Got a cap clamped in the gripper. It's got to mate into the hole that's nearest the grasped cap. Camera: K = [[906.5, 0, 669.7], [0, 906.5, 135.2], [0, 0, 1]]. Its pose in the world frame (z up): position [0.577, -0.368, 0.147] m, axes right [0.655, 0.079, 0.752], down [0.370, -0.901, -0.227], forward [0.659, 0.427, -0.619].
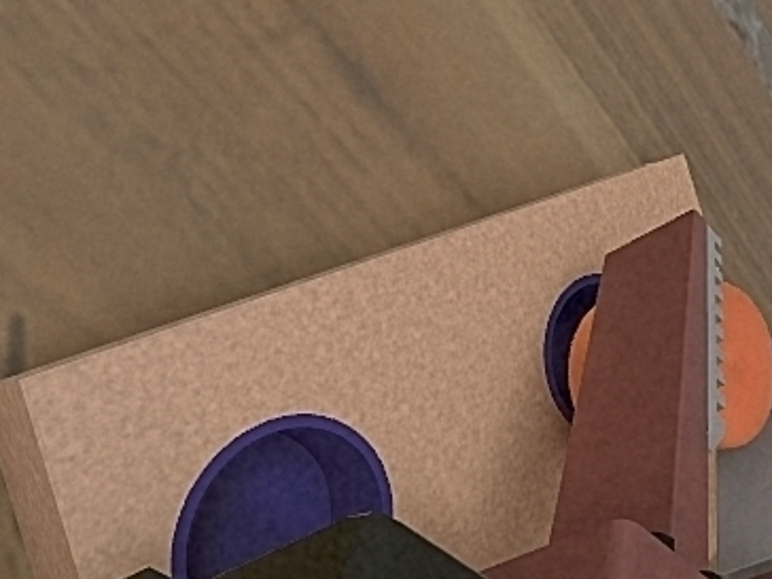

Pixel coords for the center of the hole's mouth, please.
[604, 354]
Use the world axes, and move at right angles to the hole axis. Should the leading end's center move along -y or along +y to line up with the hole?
+y
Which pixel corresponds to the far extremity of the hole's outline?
[652, 350]
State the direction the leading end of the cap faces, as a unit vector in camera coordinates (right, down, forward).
[-0.76, 0.25, 0.60]
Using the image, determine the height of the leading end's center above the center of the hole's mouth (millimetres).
11.0
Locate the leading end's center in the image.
[623, 374]
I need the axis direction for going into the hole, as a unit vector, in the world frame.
[0.00, 0.00, -1.00]
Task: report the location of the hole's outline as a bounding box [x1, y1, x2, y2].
[551, 282, 652, 429]
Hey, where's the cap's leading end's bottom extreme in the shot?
[630, 453]
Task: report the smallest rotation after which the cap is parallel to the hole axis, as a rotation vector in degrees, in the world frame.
[1, 0, 0]
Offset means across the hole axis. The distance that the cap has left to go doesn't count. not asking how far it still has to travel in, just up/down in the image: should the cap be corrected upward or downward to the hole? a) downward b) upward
b
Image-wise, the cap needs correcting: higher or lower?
Higher
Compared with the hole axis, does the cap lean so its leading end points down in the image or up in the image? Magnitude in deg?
1° down
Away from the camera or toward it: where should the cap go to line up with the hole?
Away from it
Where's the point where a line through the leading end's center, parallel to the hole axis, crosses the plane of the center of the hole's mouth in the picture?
[581, 378]
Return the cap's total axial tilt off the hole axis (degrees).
1
